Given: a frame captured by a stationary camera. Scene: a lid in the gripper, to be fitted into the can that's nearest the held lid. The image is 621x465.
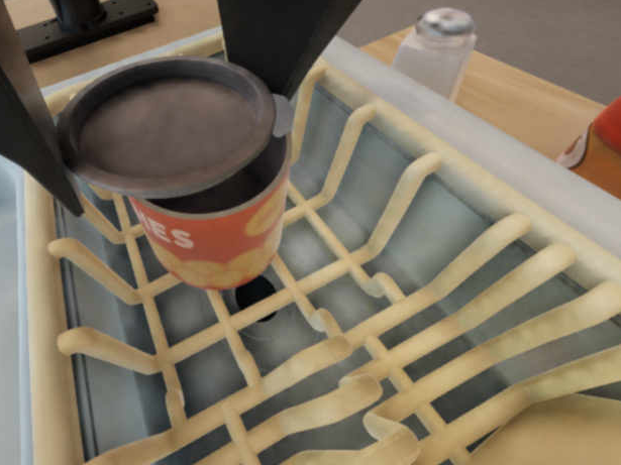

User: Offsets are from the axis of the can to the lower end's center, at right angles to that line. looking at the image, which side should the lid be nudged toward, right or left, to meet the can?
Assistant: right
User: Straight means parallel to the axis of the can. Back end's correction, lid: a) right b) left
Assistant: b
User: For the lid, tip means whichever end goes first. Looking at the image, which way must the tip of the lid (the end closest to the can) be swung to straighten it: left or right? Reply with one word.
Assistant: right
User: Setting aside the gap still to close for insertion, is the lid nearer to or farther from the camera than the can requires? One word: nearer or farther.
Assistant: nearer
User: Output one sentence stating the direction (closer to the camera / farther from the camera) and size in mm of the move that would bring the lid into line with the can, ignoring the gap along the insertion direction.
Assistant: Move it 3.9 mm farther from the camera.
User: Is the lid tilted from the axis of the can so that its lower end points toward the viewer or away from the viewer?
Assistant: Toward
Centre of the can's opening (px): (199, 137)
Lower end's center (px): (166, 125)
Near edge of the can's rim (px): (218, 214)
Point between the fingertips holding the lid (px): (177, 169)
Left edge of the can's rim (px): (118, 154)
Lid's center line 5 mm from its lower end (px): (164, 113)
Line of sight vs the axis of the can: 41.3 degrees
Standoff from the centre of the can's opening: 13.3 mm
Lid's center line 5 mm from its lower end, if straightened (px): (164, 114)
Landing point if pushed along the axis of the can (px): (173, 151)
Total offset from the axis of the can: 10.7 mm
